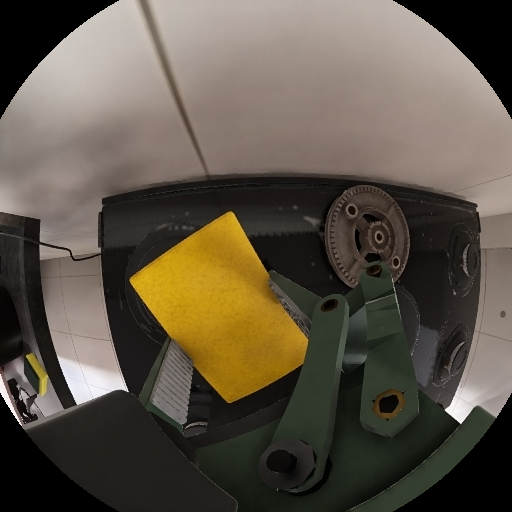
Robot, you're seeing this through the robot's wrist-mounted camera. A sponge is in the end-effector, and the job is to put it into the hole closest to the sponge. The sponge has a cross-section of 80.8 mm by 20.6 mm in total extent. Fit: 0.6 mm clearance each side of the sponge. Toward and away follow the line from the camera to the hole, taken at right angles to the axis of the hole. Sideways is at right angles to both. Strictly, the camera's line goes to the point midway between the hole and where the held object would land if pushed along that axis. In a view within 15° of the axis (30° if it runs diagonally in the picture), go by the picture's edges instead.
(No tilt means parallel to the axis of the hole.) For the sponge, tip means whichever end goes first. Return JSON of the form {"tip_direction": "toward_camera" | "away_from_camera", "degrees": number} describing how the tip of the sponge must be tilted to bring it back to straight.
{"tip_direction": "toward_camera", "degrees": 5}
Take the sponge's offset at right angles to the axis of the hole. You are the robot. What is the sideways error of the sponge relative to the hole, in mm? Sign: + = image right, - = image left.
+10.0 mm
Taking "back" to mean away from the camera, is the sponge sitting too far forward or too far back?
too far back
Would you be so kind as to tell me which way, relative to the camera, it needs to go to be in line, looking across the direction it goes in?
Toward the camera
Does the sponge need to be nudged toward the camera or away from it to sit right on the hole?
Toward it
